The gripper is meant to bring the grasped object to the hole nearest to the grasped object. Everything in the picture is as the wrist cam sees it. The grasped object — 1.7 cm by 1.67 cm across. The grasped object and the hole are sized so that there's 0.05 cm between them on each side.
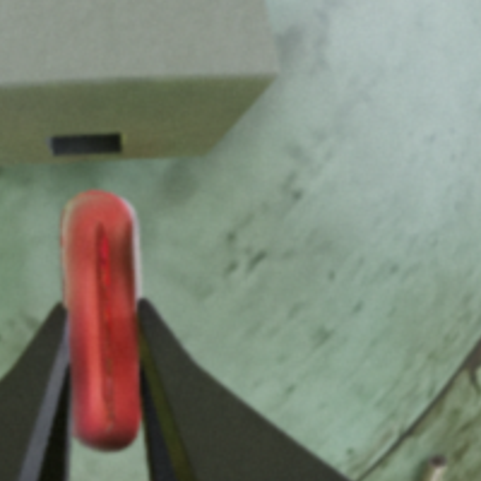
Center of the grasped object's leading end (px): (99, 192)
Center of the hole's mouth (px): (85, 145)
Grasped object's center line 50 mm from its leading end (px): (107, 387)
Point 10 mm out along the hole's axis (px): (87, 187)
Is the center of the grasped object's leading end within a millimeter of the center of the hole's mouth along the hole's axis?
No
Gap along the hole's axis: 10.1 mm
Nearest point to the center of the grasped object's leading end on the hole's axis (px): (87, 187)
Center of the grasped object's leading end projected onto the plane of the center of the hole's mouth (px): (97, 152)
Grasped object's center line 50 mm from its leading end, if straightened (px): (109, 392)
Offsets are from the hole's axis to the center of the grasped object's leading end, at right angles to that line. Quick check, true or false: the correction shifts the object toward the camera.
True
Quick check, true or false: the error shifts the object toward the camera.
False
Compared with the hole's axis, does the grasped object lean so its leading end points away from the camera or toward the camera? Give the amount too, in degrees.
Toward, 4.6 degrees
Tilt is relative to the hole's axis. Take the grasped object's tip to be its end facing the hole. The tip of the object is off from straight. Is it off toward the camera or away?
toward
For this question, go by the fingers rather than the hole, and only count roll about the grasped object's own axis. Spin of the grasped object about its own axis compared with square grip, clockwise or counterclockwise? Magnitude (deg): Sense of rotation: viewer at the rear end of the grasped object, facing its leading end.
Counterclockwise, 9.4 degrees
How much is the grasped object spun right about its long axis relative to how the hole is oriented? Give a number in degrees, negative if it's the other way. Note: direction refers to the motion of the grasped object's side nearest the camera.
-10.1
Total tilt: 4.7 degrees
